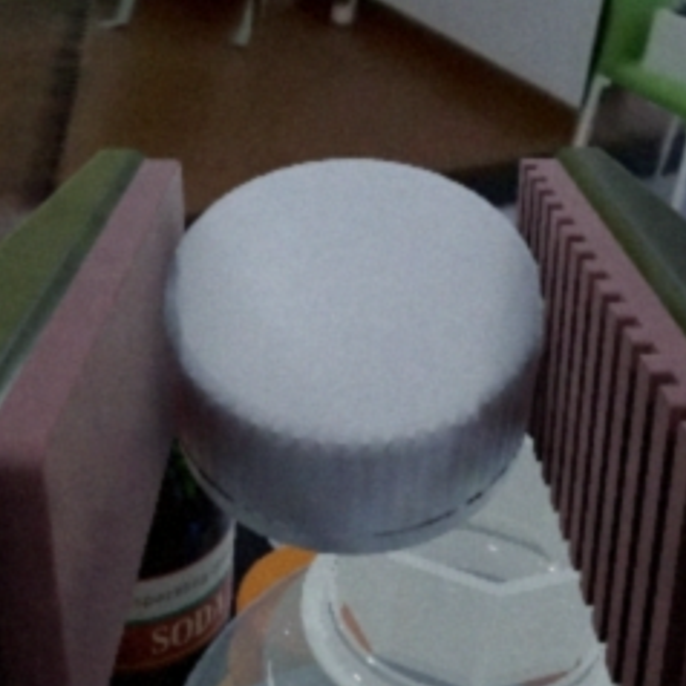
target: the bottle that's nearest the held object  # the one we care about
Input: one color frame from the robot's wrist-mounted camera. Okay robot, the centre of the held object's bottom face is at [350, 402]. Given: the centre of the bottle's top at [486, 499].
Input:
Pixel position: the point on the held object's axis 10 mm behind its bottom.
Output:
[351, 327]
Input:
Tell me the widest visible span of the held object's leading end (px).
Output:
352
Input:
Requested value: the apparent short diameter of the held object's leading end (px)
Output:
282
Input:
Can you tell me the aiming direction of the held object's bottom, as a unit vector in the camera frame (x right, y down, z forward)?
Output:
[0.01, 0.57, 0.82]
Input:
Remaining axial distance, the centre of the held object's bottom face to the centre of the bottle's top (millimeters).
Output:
8.1 mm
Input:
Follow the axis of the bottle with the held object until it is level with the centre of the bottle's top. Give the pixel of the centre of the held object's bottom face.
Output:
[342, 477]
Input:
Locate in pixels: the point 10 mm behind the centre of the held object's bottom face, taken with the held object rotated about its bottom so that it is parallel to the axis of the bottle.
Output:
[362, 301]
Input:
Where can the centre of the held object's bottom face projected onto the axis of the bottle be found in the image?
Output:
[501, 425]
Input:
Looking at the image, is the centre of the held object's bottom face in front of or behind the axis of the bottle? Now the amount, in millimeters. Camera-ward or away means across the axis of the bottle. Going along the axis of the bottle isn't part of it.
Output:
0.0 mm
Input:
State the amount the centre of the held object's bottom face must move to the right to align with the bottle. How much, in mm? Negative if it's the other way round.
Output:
+13.0
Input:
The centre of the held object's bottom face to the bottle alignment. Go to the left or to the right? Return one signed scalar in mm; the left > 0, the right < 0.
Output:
-13.0
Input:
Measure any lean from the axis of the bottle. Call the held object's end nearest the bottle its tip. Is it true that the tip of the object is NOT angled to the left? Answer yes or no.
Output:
yes
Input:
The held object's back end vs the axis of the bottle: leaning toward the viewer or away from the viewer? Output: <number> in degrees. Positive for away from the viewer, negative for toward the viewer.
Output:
-20
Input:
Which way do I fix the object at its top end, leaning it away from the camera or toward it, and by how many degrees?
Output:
Away from the camera, 20°
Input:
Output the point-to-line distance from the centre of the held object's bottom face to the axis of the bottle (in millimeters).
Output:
13.0
